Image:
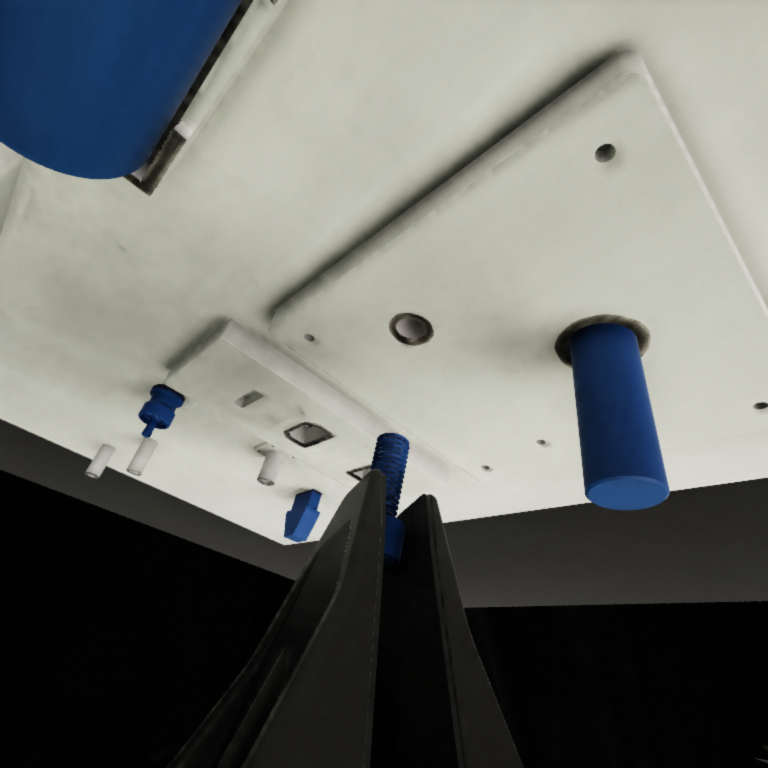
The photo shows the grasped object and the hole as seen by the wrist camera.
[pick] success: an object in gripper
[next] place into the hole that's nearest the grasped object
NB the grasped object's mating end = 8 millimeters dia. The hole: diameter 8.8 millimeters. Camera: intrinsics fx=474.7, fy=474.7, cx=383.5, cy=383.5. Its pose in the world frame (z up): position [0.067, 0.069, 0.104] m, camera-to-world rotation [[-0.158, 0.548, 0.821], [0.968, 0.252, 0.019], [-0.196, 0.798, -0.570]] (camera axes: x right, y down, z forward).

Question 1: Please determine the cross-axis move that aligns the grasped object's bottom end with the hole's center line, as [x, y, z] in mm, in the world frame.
[-2.5, -2.0, 0.0]
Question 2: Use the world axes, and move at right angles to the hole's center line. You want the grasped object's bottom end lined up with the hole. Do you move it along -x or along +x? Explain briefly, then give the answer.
Move right ≈ -1.8 mm, along [-0.07, 1.00, 0.00]
Move farther from the camera ≈ -2.7 mm, along [1.00, 0.07, 0.00]
x: -1.8 × -0.07 + -2.7 × 1.0 = -2.6 mm
Final answer: -x
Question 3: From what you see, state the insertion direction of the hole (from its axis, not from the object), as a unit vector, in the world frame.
[0.00, 0.00, -1.00]
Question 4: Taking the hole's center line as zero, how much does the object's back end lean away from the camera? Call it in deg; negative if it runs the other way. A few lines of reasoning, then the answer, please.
Leading end at (393, 441)
10 mm back along its center line: (385, 479)
If it were straight, that would be at (385, 479)
The difference has a component of 0.3 px closer to the camera
At about 1.79 px/mm, that's 0.3 / 1.79 = 0.2 mm
Its back end leans asin(0.2 / 10) = 1° that way, so its leading end points farther from the camera
Final answer: -1
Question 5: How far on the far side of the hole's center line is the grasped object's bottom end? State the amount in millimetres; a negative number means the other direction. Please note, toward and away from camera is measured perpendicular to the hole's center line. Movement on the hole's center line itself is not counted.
2.7
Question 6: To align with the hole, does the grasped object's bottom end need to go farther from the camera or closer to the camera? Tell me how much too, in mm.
closer, 2.7 mm
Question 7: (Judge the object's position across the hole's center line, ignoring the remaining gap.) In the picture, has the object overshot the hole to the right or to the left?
It has overshot to the right.
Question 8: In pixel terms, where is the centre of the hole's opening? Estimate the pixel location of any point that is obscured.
(411, 329)
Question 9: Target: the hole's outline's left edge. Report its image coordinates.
(395, 326)
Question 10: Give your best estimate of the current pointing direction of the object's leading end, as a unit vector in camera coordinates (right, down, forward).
[0.19, -0.79, 0.58]
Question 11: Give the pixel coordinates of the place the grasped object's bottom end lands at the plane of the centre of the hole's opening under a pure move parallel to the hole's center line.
(415, 337)
